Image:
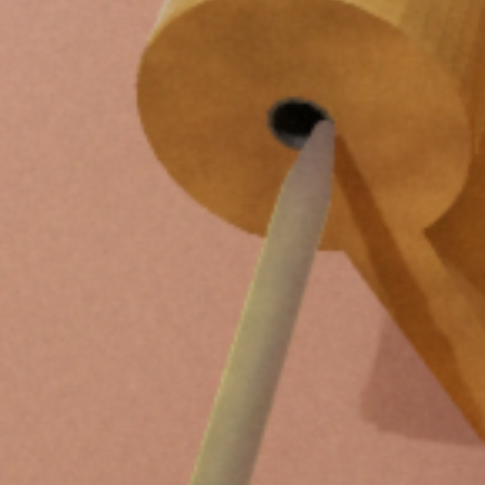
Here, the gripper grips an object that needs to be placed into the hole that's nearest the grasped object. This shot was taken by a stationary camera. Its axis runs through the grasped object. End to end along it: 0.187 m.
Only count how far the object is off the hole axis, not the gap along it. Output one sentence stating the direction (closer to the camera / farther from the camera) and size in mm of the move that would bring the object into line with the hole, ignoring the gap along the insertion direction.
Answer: Move it 0.9 mm farther from the camera.
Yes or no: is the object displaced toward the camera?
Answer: Yes
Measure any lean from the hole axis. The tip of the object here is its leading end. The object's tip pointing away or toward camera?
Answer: toward
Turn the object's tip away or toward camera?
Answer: away
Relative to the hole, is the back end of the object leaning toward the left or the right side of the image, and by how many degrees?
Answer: Toward the right side, 2 degrees
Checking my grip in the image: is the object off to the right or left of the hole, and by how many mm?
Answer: Right, 2.1 mm
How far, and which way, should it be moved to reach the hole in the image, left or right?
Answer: 2.1 mm left
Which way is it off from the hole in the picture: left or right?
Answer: Right
